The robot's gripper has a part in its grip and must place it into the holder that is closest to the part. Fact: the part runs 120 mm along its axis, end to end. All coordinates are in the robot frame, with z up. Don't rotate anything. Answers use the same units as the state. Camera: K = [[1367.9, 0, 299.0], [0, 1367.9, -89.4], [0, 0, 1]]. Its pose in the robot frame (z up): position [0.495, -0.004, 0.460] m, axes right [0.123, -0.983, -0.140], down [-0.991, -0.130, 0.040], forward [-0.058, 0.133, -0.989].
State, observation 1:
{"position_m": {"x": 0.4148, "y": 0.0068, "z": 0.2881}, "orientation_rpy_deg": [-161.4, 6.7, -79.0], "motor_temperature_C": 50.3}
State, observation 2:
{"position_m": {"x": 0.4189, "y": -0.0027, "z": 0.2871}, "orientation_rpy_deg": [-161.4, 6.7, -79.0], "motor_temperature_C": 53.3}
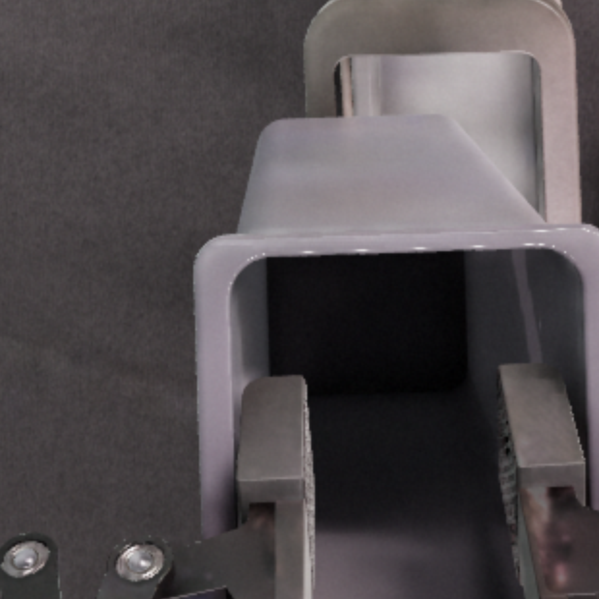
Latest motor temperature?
53.3 C

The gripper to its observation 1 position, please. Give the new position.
{"x": 0.4148, "y": 0.0068, "z": 0.2881}

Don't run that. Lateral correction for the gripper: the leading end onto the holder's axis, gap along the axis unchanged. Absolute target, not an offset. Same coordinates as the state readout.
{"x": 0.4293, "y": -0.0164, "z": 0.2871}
